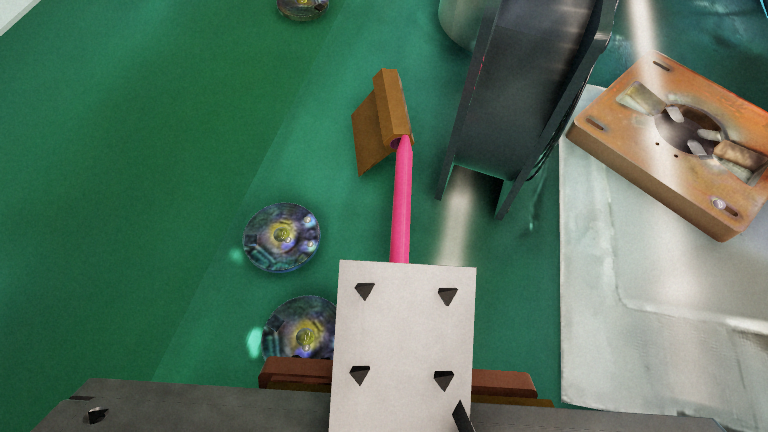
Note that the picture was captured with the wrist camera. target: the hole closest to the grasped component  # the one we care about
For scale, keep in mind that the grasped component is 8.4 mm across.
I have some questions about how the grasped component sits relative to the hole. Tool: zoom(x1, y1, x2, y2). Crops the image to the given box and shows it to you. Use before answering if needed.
zoom(350, 110, 450, 210)
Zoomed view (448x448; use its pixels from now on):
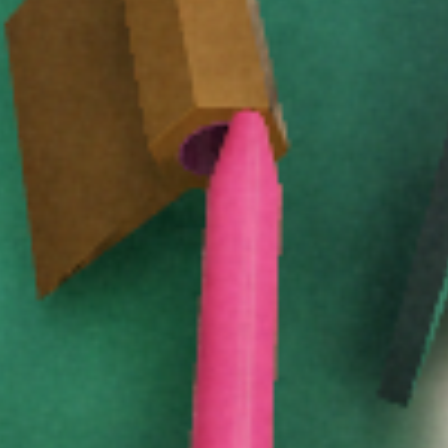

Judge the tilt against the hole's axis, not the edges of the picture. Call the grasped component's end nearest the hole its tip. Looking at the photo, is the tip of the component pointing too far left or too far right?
It's pointing too far right.

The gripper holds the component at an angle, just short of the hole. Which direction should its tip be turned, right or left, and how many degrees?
Left, 10.2 degrees

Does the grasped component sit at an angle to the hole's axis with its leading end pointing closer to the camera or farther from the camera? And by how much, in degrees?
farther, 7.3°

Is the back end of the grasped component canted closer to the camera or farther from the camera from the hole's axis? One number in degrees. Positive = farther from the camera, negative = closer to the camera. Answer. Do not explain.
-7.3

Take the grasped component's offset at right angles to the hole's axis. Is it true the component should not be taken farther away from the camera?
No
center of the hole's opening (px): (219, 150)
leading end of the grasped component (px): (247, 123)
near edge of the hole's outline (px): (214, 125)
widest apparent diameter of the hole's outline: 77 px
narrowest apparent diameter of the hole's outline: 49 px
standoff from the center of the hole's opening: 1 mm
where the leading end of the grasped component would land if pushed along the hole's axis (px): (246, 116)
